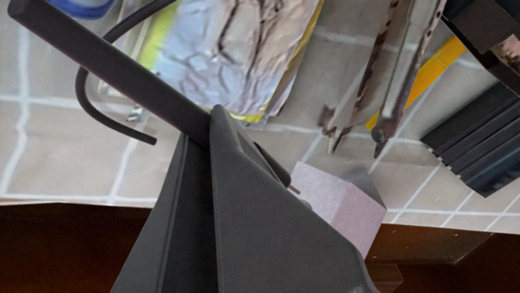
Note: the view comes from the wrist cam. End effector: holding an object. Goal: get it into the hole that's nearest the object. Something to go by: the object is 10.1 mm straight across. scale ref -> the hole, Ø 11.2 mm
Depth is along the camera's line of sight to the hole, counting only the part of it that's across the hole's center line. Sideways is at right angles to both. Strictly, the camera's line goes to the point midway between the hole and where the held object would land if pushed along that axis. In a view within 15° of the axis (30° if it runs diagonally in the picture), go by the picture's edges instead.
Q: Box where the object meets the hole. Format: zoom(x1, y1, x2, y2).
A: zoom(260, 130, 380, 250)
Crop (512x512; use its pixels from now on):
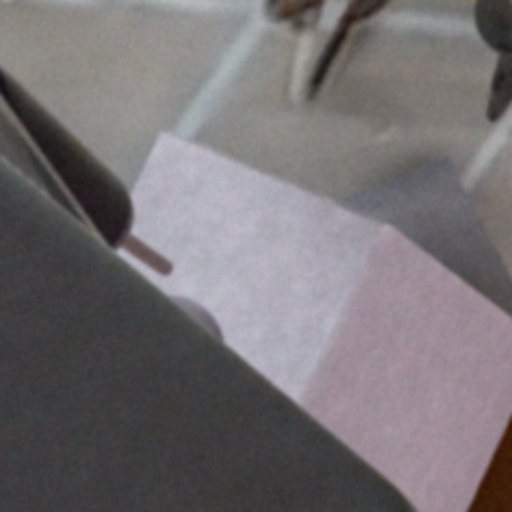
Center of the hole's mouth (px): [166, 358]
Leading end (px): [173, 273]
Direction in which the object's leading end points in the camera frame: [0.50, 0.37, 0.78]
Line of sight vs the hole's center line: 27.1 degrees
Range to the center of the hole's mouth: 19.6 cm
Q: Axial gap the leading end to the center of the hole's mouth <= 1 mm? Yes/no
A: No
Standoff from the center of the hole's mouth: 17.9 mm
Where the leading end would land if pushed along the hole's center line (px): [257, 321]
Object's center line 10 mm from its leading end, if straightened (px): [119, 242]
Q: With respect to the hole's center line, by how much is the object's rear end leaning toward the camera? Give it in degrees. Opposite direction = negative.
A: -3.4
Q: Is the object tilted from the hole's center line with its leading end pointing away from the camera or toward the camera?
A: Toward
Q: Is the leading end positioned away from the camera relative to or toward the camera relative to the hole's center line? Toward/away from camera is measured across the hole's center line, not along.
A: Toward
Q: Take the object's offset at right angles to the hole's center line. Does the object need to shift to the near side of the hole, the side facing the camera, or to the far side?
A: far
